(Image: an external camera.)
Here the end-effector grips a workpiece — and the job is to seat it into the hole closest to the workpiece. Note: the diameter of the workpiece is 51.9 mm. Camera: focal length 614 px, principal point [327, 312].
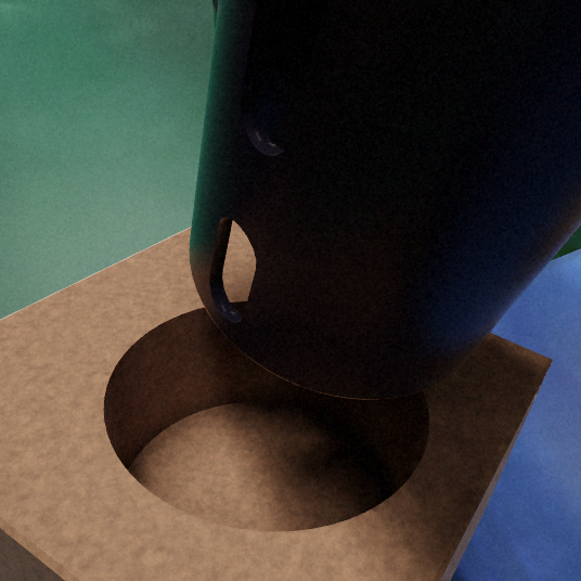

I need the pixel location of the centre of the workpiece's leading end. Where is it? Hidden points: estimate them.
[342, 266]

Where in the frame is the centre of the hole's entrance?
[272, 392]

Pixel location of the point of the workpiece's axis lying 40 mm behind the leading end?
[433, 58]

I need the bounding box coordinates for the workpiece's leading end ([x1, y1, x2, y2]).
[189, 161, 482, 401]

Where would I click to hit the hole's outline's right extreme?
[429, 415]

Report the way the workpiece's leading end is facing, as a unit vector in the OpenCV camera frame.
[-0.25, 0.57, 0.78]

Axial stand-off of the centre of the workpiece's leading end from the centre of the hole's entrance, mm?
16 mm

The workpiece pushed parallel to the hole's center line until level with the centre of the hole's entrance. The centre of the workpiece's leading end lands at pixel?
[329, 340]

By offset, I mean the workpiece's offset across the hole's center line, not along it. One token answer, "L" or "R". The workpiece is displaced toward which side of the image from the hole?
R

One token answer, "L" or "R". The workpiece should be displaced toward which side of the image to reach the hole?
L

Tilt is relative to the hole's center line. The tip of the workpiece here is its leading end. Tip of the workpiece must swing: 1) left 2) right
2

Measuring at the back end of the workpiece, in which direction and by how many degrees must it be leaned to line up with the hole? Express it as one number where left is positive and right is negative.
+8.5°

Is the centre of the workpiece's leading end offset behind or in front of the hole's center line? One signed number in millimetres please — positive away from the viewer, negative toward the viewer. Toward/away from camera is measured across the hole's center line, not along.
16

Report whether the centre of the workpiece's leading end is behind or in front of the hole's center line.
behind

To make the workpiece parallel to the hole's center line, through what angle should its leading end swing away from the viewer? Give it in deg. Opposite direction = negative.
-17.5

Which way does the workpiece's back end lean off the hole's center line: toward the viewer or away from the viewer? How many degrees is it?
toward, 17.5 degrees
